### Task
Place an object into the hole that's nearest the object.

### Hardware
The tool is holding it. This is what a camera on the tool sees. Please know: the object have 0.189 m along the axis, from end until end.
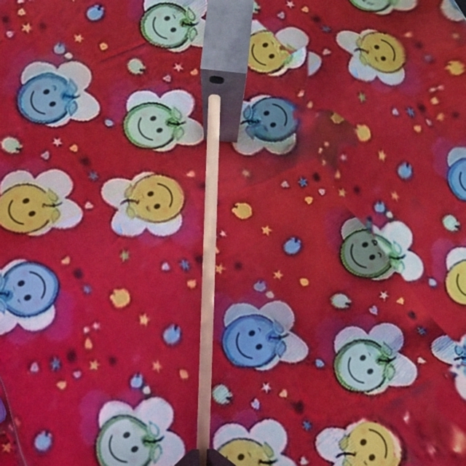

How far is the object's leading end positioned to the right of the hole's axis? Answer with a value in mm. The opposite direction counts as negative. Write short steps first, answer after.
Leading end at (214, 96), hole at (216, 79)
Gap along the axis ≈ 6.0 mm
Pushed straight in, it lands at (215, 82)
Its miss has a component of 0.5 px left
Scale that way ≈ 2.54 px/mm
Offset = 0.5 / 2.54 = 0.2 mm
=> -0.2
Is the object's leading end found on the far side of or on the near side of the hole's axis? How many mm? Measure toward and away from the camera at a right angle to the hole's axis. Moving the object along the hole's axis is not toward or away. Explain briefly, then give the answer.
Leading end at (214, 96), hole at (216, 79)
Gap along the axis ≈ 6.0 mm
Pushed straight in, it lands at (215, 82)
Its miss has a component of 2.9 px to the far side
Scale that way ≈ 1.24 px/mm
Offset = 2.9 / 1.24 = 2.3 mm
=> 2.3 mm to the far side
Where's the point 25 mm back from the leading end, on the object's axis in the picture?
(212, 157)
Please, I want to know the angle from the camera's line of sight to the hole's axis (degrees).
62
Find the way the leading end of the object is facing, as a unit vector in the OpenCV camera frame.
[0.02, -0.98, 0.18]
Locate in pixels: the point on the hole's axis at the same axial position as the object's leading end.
(215, 94)
